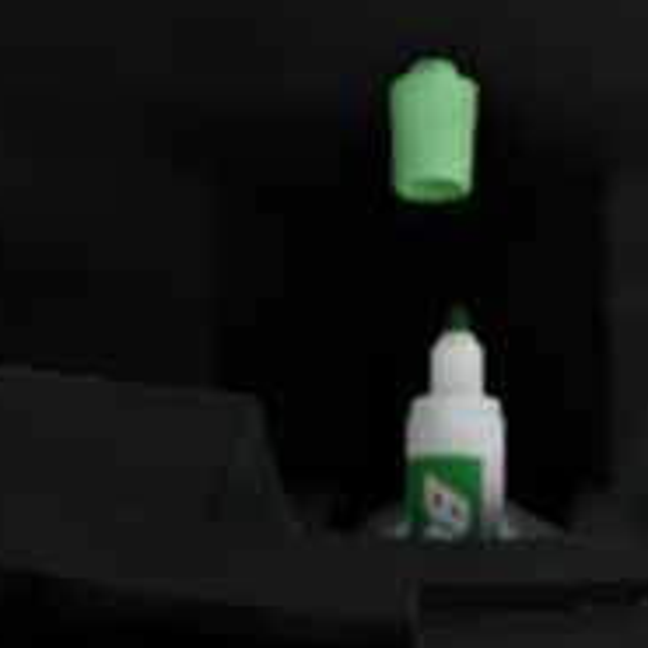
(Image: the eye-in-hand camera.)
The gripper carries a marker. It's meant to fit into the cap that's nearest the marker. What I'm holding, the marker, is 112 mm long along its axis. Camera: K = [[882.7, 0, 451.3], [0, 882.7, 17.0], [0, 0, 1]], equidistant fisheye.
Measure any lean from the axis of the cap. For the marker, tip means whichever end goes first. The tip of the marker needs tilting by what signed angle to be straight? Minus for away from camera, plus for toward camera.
+5°

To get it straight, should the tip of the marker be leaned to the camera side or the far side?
Lean it 5° to the camera side.

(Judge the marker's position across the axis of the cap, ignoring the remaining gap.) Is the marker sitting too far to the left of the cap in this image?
No

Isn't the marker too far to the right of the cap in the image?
Yes

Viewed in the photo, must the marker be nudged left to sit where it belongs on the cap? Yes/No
Yes
